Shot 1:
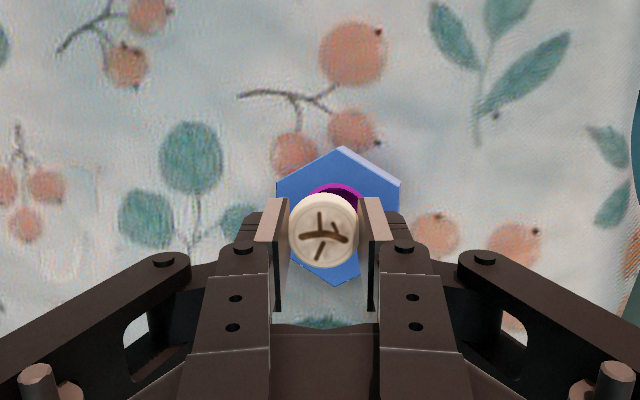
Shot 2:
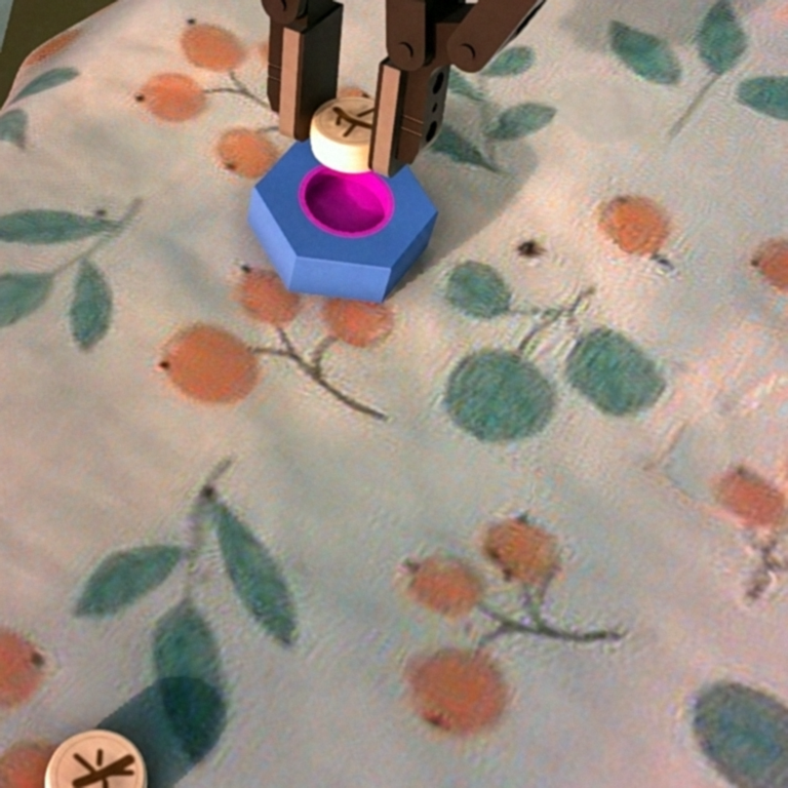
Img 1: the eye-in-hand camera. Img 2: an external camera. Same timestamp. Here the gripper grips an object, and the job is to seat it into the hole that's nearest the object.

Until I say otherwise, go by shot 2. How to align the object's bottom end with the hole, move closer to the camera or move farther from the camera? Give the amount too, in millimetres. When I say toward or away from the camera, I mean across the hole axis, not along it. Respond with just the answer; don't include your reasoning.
farther, 3.0 mm
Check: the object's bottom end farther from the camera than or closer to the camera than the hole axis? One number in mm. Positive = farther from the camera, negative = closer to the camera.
-3.0
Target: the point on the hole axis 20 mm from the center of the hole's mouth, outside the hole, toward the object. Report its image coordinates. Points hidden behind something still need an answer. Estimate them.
[357, 156]
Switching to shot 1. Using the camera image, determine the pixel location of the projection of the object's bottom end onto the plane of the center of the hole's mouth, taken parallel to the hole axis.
[336, 211]
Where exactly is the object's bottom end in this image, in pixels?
[323, 225]
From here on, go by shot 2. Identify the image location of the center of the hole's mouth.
[346, 199]
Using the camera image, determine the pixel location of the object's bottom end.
[352, 147]
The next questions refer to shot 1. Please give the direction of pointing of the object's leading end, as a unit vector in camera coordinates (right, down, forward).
[0.01, -0.25, 0.97]
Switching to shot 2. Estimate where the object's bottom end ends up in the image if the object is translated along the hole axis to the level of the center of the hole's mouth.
[338, 204]
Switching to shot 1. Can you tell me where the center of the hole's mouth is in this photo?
[335, 219]
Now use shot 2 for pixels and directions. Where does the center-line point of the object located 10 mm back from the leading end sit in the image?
[353, 120]
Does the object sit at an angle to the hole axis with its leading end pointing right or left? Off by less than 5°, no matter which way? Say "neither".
right
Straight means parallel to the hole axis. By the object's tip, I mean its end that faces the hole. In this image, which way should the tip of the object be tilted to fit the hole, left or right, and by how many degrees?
Left, 9 degrees
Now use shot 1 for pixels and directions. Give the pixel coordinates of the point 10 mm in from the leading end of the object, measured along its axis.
[323, 234]
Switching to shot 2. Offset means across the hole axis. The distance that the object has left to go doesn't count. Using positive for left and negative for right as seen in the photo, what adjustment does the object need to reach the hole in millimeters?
-1.9 mm
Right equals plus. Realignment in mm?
1.9 mm
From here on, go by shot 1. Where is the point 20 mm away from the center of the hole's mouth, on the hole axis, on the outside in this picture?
[325, 230]
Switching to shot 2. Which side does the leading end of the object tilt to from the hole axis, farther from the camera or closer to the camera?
closer
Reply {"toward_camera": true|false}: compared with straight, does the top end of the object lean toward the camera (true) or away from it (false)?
{"toward_camera": false}
